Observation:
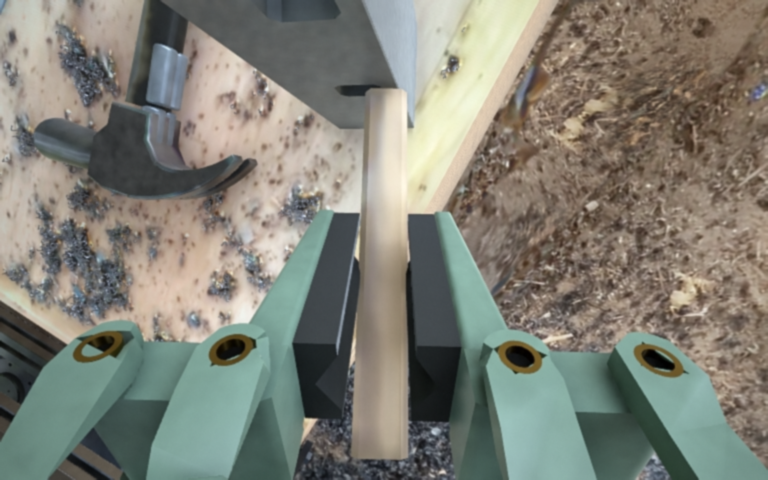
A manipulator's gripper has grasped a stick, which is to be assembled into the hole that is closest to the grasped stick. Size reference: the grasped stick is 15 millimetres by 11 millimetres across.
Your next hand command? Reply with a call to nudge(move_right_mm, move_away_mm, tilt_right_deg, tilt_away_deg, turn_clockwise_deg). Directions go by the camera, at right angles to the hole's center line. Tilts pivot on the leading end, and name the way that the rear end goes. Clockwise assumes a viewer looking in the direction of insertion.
nudge(-9.8, 2.2, 1, 24, -9)
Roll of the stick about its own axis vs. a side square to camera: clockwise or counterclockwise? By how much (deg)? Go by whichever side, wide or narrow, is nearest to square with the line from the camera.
1° counterclockwise
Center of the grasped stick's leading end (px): (386, 99)
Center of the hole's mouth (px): (360, 90)
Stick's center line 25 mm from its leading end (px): (385, 158)
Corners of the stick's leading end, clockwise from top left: (365, 88), (407, 88), (405, 109), (366, 108)
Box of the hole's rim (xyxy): [332, 84, 386, 96]
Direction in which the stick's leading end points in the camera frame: [0.02, -0.95, 0.31]
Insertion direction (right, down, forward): [0.02, -0.99, -0.10]
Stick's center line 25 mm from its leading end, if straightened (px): (384, 167)
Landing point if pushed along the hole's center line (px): (386, 89)
